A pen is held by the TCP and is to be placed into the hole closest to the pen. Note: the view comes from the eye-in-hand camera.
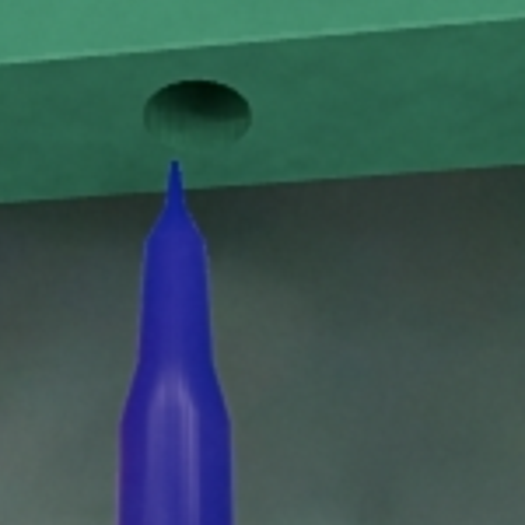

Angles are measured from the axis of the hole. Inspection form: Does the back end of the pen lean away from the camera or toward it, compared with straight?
The back end leans 12° away from the camera.
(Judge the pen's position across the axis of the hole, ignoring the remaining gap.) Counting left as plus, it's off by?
2.1 mm
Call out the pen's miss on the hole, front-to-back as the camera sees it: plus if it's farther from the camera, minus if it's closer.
+2.8 mm
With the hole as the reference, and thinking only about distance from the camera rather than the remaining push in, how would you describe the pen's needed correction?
Closer to the camera
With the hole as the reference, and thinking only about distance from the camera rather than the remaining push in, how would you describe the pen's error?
Further from the camera than the target
